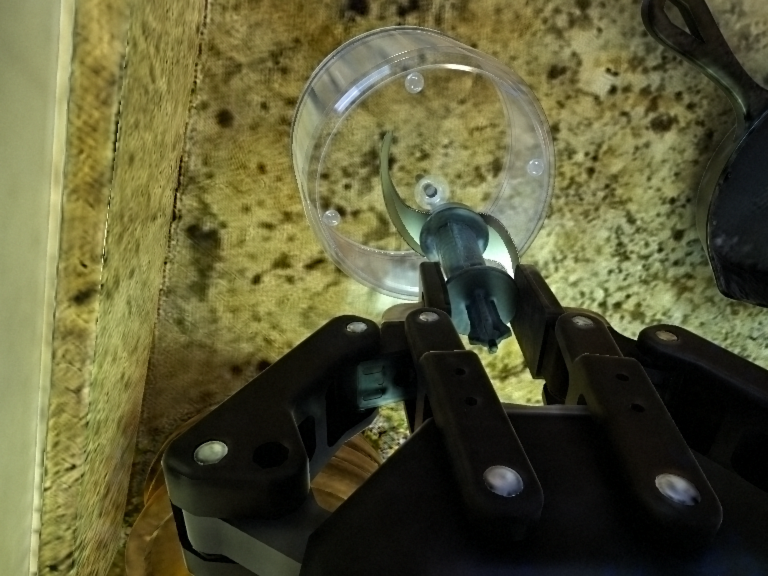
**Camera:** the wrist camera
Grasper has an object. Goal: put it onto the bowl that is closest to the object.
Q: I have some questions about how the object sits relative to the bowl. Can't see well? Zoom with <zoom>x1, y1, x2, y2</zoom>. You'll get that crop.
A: <zoom>230, 60, 670, 500</zoom>
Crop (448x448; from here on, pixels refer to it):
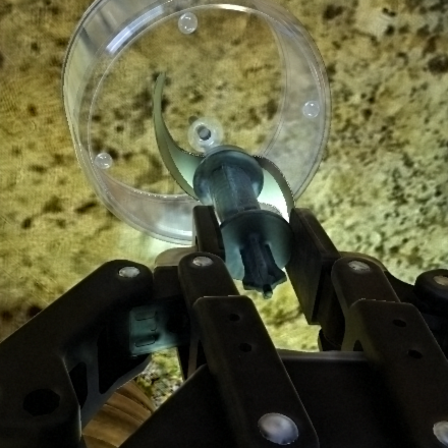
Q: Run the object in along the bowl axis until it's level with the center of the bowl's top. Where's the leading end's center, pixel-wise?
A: (222, 167)
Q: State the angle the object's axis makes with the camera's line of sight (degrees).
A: 28 deg
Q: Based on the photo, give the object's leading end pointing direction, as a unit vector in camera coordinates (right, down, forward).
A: [-0.03, -0.54, 0.84]
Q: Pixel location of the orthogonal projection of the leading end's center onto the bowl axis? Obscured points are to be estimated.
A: (212, 138)
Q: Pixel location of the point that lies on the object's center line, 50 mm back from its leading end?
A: (246, 237)
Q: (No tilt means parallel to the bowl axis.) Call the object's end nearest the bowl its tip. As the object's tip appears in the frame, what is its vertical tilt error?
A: Tip tilted up
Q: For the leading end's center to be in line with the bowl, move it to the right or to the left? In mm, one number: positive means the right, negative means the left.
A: -5.9
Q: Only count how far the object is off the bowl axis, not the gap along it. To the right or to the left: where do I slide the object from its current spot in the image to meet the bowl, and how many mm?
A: To the left, 5.9 mm
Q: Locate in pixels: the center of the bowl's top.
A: (209, 135)
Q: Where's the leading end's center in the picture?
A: (224, 172)
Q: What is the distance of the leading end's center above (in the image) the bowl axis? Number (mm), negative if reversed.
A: -14.5
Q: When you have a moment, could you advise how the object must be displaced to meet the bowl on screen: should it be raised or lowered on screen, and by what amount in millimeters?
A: Raised, 14.5 mm
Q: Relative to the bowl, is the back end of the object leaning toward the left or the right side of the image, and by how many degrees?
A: Toward the left side, 3 degrees
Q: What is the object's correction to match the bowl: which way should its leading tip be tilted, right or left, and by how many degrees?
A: Left, 3 degrees
